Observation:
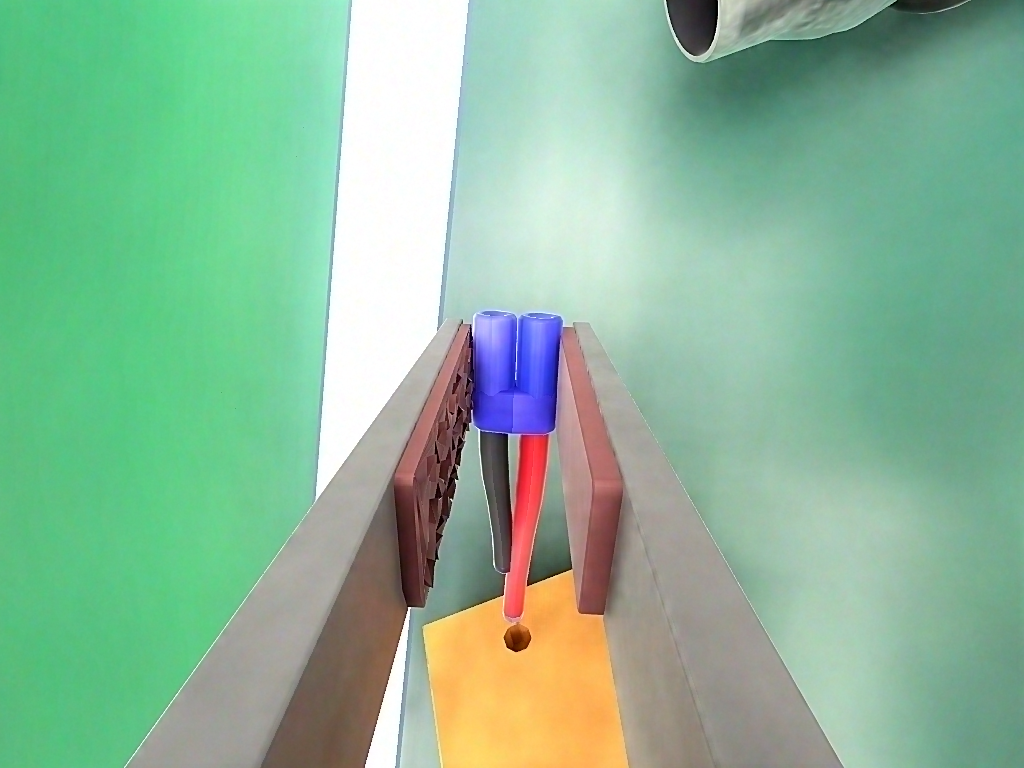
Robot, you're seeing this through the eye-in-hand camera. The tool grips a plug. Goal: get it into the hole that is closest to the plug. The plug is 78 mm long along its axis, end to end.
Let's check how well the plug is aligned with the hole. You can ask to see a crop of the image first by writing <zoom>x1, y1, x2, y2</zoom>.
<zoom>420, 540, 600, 720</zoom>
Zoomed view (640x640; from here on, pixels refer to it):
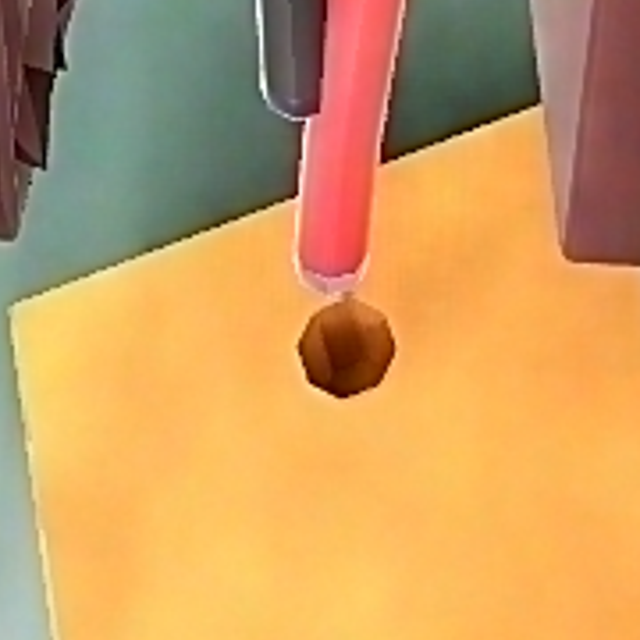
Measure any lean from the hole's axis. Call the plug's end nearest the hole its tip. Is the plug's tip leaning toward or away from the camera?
It's leaning toward the camera.
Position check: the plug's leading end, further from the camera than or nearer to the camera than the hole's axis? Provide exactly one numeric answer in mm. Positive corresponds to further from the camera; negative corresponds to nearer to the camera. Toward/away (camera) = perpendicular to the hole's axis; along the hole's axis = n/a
-0.3
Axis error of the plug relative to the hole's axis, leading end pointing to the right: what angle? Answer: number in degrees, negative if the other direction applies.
-15
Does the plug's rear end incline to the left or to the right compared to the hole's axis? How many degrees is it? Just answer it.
15° right
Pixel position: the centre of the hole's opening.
(346, 347)
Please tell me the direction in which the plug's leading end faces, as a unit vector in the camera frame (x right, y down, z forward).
[-0.03, 0.95, 0.32]
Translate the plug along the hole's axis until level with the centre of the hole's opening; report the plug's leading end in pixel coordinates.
(350, 350)
